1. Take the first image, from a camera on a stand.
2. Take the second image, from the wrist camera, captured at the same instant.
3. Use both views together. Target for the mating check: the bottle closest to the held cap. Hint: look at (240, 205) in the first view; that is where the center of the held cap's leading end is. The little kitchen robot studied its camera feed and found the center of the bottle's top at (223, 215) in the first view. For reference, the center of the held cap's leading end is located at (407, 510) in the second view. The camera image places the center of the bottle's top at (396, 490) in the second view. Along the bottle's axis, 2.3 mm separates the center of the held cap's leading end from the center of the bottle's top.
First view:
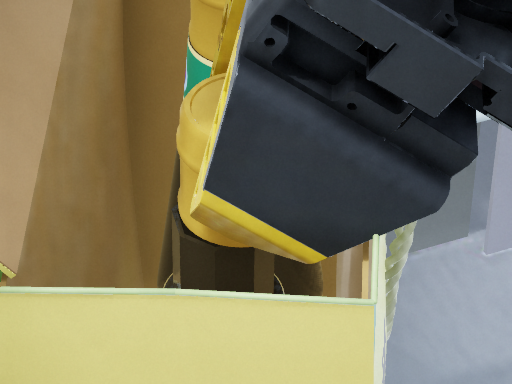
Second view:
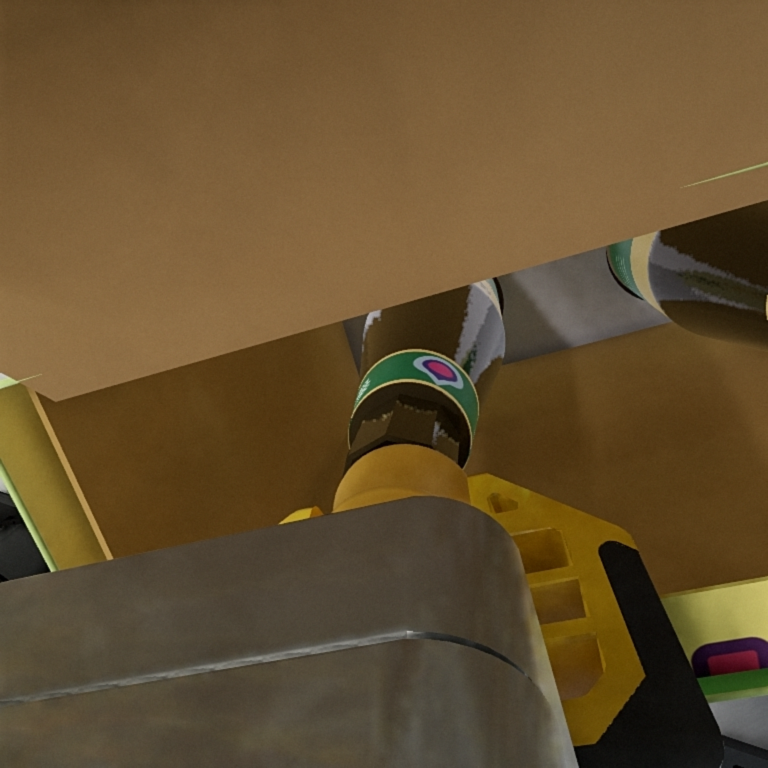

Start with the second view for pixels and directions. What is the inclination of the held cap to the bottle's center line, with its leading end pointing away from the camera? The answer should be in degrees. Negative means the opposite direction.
0
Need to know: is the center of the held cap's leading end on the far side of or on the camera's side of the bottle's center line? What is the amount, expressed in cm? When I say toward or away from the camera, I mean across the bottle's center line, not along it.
Far side, 0.32 cm
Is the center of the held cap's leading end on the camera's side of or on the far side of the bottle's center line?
Far side
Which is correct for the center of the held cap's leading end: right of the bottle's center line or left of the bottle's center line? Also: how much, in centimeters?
Right, 0.35 cm
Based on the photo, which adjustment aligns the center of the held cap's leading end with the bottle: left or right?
Left
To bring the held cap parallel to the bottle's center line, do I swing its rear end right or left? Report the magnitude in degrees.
Left, 1°
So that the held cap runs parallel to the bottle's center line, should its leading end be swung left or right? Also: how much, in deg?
Right, 1°
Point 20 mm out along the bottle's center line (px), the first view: (223, 158)
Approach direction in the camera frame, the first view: [0.00, 0.75, 0.66]
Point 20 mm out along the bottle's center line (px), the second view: (385, 532)
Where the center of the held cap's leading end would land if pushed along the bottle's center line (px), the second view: (407, 506)
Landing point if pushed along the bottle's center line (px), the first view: (240, 211)
